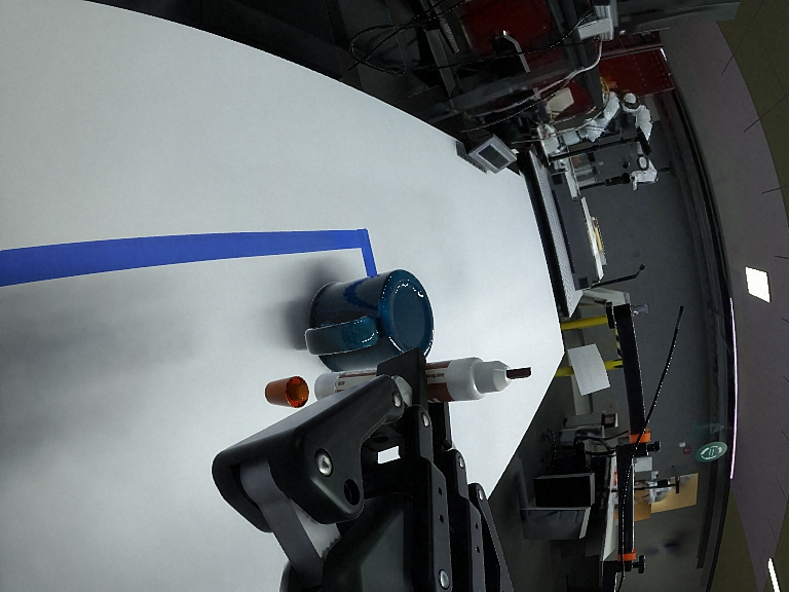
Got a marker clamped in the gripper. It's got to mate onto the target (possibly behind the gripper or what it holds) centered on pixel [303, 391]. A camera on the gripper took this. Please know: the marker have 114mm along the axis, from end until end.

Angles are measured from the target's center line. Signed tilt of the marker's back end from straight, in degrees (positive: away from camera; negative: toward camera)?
-5°

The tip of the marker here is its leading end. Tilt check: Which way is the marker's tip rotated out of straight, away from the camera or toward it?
The tip is rotated 5° away from the camera.
